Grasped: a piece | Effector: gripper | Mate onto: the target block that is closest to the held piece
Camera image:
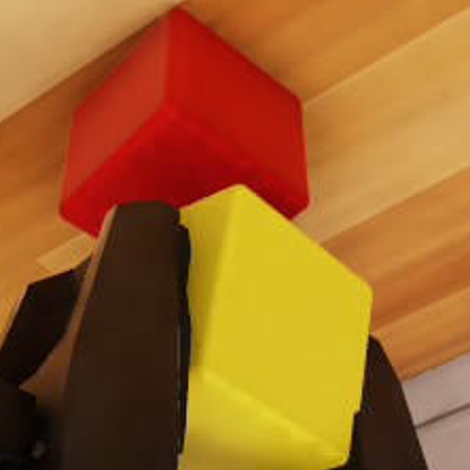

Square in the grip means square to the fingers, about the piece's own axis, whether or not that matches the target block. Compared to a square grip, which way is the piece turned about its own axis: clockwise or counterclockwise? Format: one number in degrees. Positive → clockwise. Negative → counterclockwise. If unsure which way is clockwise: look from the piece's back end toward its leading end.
6

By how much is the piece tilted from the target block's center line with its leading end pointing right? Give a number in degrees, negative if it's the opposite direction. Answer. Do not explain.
9

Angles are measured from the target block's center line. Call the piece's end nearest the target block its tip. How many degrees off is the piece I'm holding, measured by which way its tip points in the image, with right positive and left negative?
9°

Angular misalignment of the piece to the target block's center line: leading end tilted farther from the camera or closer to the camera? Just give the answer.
Closer

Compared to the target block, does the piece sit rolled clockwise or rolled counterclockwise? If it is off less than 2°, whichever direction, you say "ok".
Clockwise

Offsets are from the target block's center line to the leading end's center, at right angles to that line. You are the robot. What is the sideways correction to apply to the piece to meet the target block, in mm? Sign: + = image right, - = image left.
-7.9 mm

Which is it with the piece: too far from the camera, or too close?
Too close to the camera, 5.9 mm.

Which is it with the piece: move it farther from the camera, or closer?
Move it farther from the camera, 5.9 mm.
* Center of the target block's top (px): (183, 213)
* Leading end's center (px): (235, 263)
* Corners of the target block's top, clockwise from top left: (53, 218), (170, 106), (314, 207), (195, 302)
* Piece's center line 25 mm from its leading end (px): (208, 416)
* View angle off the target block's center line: 42°
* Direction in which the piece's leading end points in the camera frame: [0.13, -0.88, 0.46]
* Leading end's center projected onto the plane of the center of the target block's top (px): (233, 185)
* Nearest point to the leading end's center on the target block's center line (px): (182, 291)
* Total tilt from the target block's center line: 16°
